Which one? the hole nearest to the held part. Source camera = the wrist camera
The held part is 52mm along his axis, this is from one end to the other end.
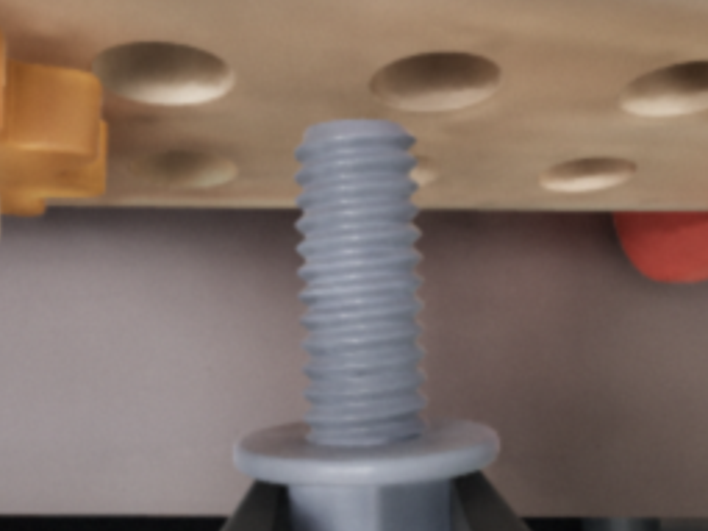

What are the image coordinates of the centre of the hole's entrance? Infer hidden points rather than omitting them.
(435, 83)
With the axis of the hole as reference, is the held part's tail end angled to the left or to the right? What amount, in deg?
left, 1°
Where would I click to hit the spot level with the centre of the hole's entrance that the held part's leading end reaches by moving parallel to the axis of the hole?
(356, 79)
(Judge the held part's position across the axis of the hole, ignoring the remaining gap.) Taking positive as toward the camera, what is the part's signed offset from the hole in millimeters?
+2.3 mm
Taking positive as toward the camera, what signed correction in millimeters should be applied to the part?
-2.3 mm
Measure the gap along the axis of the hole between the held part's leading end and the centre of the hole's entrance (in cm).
0.69 cm
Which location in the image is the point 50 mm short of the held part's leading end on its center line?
(373, 527)
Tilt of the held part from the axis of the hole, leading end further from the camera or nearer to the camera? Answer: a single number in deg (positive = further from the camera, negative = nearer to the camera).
-12
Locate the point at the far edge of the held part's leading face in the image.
(361, 139)
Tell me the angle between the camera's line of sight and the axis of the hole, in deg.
64°
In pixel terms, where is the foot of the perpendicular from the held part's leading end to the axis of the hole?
(438, 131)
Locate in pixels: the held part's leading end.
(358, 129)
